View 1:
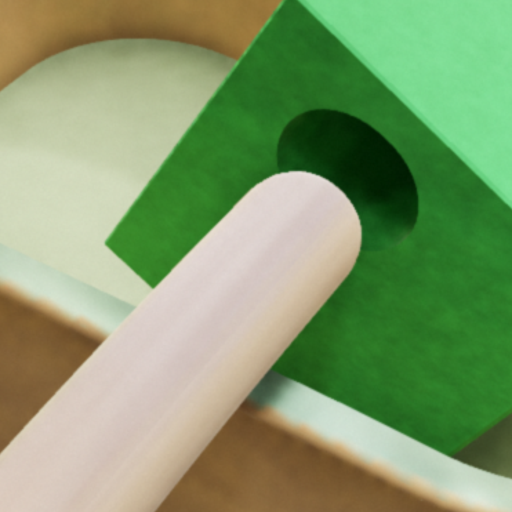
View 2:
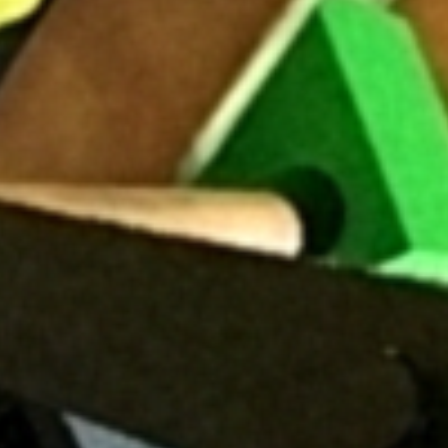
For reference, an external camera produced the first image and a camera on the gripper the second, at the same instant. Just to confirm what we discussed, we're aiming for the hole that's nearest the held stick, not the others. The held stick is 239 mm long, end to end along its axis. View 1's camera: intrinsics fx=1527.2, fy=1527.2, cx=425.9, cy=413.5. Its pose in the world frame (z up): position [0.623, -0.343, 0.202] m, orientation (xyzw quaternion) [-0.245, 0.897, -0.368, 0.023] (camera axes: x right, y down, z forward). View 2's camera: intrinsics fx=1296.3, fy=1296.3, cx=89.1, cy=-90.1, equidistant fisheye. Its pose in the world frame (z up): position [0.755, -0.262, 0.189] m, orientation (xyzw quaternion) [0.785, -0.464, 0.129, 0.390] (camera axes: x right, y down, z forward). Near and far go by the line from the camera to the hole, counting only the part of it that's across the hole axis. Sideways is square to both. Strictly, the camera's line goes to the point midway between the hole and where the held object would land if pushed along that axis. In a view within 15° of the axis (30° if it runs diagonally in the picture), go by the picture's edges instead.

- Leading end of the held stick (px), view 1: [317, 212]
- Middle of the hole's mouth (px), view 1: [346, 182]
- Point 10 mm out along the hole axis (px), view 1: [307, 223]
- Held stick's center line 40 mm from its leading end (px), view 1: [147, 415]
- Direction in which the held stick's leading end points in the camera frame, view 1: [0.39, -0.61, 0.69]
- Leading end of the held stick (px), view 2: [274, 233]
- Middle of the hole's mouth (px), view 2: [297, 216]
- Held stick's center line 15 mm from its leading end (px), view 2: [229, 234]
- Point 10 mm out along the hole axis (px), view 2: [271, 212]
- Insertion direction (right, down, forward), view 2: [0.63, 0.27, 0.73]
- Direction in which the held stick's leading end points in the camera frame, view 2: [0.64, 0.19, 0.74]
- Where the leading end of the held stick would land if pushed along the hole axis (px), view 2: [304, 237]
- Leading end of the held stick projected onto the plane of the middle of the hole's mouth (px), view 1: [363, 164]
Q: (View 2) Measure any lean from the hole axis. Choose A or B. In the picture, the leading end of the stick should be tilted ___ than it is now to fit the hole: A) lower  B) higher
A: A
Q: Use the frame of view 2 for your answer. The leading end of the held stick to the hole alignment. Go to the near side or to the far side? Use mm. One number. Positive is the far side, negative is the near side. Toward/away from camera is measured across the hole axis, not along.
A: 2.3
